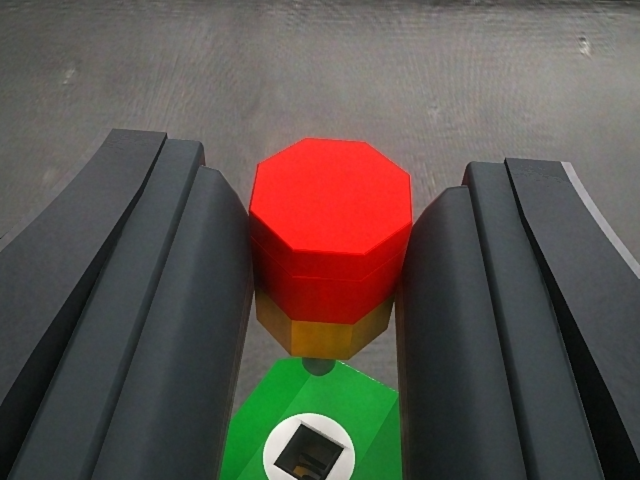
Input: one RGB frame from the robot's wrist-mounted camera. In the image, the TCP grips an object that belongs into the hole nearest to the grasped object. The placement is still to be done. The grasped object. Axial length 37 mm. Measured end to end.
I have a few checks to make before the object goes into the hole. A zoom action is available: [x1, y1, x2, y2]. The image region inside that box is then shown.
[170, 90, 560, 480]
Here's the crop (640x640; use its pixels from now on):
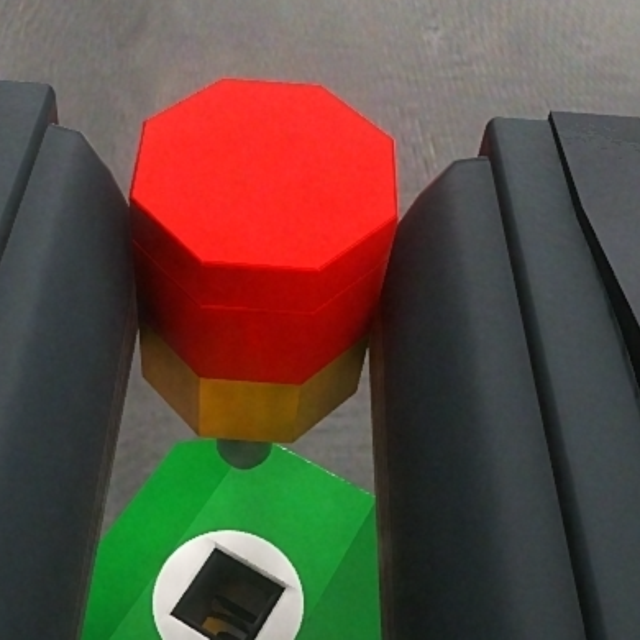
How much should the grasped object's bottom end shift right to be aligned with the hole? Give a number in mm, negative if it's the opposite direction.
-0.6
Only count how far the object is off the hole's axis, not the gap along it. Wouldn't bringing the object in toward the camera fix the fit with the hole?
Yes
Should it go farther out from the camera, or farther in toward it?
Farther in toward the camera, 11.0 mm.
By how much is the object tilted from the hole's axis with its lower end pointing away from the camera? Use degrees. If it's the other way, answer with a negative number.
4.7
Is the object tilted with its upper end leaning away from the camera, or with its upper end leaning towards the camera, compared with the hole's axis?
Towards
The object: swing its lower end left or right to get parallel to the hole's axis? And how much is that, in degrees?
Right, 0.5 degrees
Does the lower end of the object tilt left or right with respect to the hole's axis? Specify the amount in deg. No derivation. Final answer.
Left, 0.5 degrees
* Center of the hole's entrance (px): (228, 599)
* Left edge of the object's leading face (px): (217, 451)
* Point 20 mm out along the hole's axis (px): (235, 476)
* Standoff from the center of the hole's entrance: 5.8 mm
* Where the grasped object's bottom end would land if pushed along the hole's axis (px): (241, 486)
